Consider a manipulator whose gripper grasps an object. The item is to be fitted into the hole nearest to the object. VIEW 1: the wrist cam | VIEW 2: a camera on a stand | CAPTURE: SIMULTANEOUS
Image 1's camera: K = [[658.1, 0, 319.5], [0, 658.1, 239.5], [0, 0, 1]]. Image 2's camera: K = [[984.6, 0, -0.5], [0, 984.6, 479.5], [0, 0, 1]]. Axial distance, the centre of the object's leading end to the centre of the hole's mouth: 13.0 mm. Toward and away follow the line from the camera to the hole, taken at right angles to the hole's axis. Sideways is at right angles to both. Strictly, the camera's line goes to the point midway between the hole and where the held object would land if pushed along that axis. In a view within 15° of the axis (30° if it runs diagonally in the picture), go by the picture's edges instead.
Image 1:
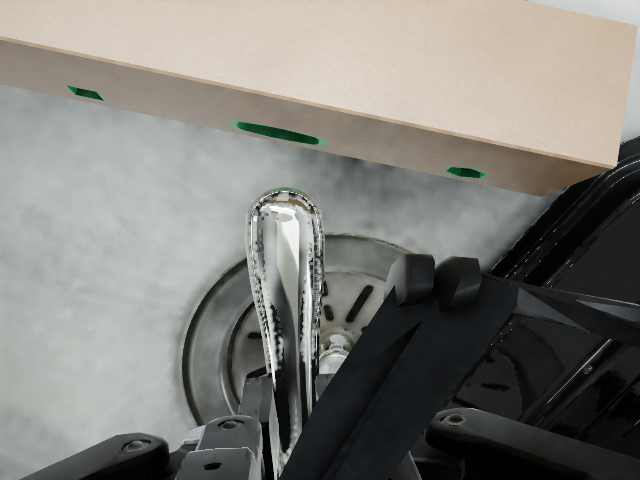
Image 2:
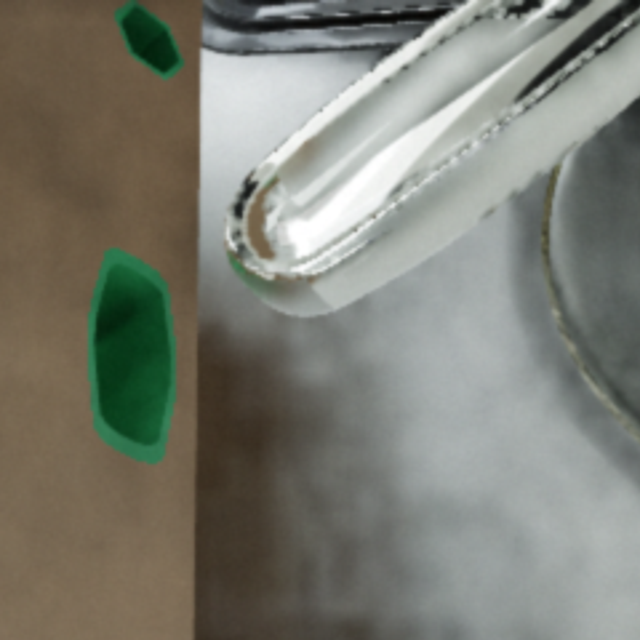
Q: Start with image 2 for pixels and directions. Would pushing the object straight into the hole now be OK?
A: Not yet. Tilt the object's back end 2° toward the bottom of the picture and 17° nearer to the camera, pivoting on its leading end. Move the object 0.5 mm toward the bottom of the picture and 4.5 mm nearer to the camera. Then guide it straight in.
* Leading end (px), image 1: [282, 186]
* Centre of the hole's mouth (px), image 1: [278, 133]
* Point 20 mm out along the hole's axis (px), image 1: [262, 208]
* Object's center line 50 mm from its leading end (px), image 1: [292, 374]
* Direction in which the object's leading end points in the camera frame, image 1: [-0.05, -1.00, -0.08]
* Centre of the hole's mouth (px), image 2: [133, 351]
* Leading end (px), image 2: [240, 273]
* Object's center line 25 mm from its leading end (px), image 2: [479, 100]
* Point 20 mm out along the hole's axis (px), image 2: [278, 255]
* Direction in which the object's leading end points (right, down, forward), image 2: [-0.70, 0.49, 0.53]
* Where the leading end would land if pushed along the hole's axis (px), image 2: [152, 333]
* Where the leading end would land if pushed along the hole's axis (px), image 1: [292, 138]
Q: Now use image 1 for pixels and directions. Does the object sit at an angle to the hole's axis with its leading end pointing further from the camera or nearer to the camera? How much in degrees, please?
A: Nearer, 9°
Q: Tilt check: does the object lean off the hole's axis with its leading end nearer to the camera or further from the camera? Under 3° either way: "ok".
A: Nearer
